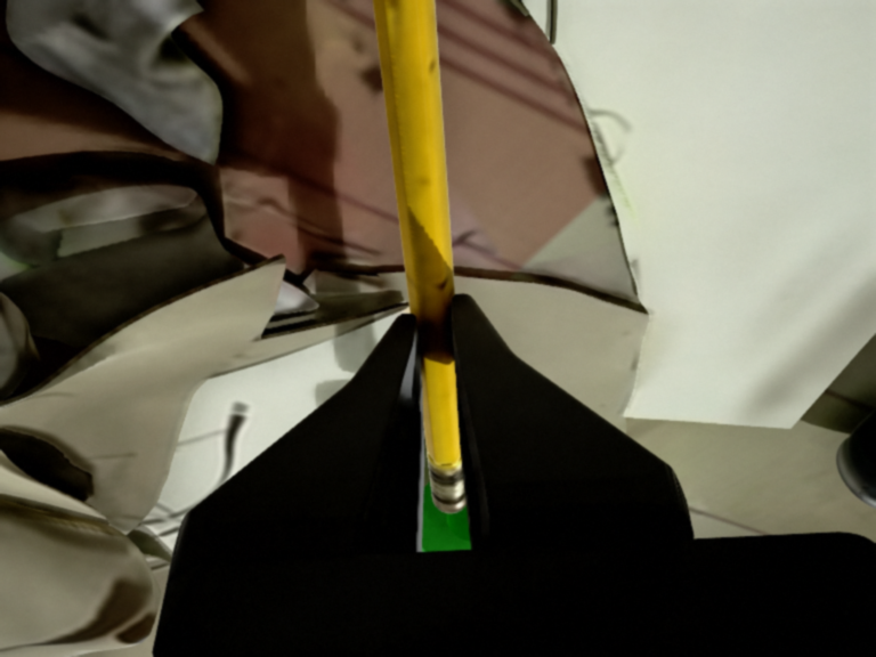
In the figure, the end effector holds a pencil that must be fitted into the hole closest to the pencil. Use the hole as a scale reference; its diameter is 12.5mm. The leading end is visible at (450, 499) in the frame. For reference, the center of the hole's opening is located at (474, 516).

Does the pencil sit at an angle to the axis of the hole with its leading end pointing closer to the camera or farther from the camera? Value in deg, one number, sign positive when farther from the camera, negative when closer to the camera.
-1
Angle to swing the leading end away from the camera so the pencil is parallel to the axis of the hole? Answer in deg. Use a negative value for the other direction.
1
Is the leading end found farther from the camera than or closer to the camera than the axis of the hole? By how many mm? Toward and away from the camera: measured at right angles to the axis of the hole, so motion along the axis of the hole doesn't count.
closer, 0.5 mm
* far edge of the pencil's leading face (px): (449, 483)
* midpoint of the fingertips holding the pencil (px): (436, 333)
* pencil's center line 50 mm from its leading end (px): (436, 352)
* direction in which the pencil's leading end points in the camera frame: [0.06, 0.65, 0.76]
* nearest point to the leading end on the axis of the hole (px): (473, 495)
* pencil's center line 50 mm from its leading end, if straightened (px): (436, 356)
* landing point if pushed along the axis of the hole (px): (453, 519)
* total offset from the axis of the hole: 4.9 mm
